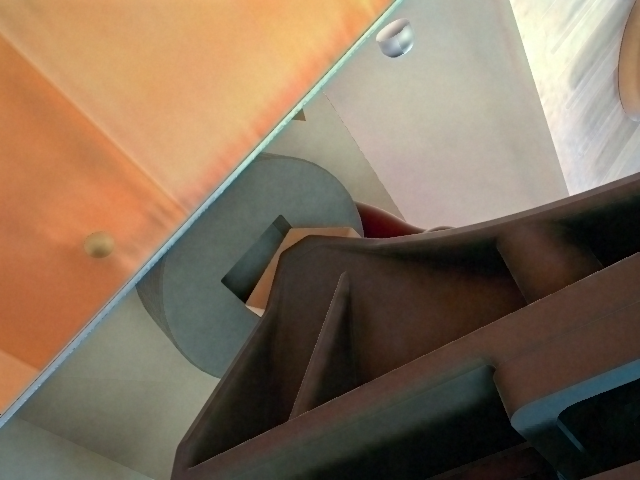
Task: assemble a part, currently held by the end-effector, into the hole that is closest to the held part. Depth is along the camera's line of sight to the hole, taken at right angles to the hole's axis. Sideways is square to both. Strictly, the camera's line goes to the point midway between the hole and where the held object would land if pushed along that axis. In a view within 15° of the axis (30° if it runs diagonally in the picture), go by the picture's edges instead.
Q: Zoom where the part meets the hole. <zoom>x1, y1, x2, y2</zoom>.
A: <zoom>180, 180, 390, 390</zoom>
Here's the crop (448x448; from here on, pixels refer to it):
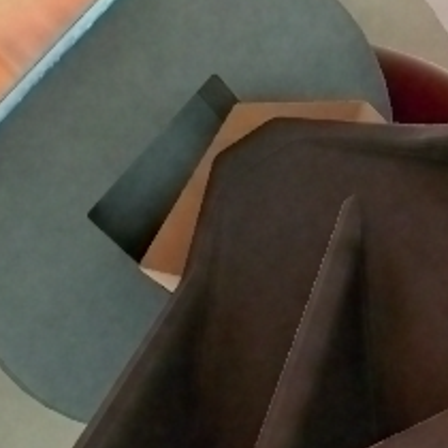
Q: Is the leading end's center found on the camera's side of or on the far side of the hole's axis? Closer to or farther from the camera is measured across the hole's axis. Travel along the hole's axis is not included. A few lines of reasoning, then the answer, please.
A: Leading end at [253, 234], hole at [208, 200]
Gap along the axis ≈ 11.3 mm
Pushed straight in, it lands at [215, 213]
Its miss has a component of 12.7 px away from the camera
Scale that way ≈ 4.96 px/mm
Offset = 12.7 / 4.96 = 2.6 mm
Answer: far side
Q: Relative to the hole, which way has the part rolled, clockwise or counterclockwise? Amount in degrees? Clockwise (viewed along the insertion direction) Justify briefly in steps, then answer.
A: Across its leading end, its midline runs from [206, 317] to [296, 157]
Matched to the hole, that would run from [201, 313] to [301, 161]
So it's rolled about 5° counterclockwise
Answer: 5° counterclockwise
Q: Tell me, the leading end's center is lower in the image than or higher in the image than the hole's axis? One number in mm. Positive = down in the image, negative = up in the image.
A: 1.2
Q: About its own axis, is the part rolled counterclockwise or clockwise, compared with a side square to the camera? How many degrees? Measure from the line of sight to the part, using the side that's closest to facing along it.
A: 25° clockwise
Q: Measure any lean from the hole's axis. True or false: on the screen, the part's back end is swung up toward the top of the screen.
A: True
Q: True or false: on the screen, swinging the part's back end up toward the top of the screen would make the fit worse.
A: True
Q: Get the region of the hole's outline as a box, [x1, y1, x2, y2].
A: [85, 71, 313, 322]
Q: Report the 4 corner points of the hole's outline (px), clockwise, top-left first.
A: [214, 71], [313, 187], [201, 322], [85, 215]
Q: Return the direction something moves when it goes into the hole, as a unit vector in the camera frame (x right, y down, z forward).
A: [-0.58, -0.23, 0.78]
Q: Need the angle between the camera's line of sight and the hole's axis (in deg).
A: 36
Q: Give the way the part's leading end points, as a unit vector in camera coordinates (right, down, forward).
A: [-0.63, -0.01, 0.78]
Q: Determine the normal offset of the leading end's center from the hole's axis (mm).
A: 2.8
